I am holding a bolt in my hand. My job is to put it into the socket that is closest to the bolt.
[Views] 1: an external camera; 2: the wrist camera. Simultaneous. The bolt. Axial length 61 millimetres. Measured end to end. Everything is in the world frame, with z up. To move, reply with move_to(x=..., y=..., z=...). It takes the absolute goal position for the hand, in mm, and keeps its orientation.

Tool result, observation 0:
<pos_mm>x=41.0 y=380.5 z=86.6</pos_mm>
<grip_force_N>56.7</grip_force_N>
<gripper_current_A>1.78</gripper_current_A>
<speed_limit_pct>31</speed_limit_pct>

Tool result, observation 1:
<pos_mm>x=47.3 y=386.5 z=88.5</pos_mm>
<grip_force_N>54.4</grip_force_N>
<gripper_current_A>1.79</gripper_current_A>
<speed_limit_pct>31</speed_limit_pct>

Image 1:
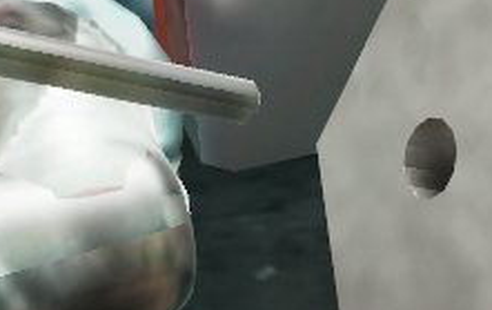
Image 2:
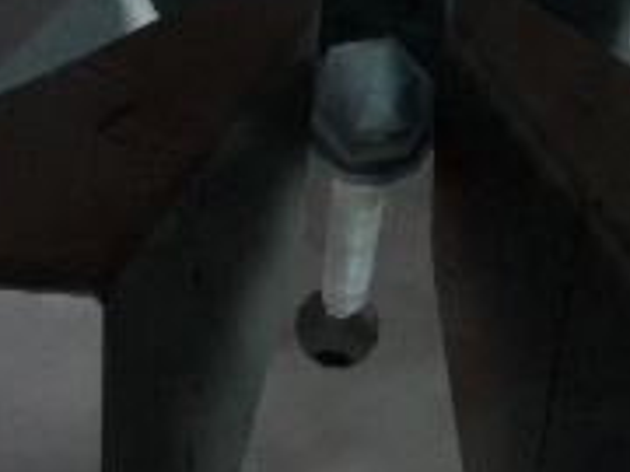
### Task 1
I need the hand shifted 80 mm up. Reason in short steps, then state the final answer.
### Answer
Now at x=47.3 y=386.5 z=88.5
Move by x=0.0 y=0.0 z=80.0
x: 47.3 + 0.0 = 47.3
y: 386.5 + 0.0 = 386.5
z: 88.5 + 80.0 = 168.5
=> move_to(x=47.3, y=386.5, z=168.5)
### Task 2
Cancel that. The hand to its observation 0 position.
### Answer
move_to(x=41.0, y=380.5, z=86.6)
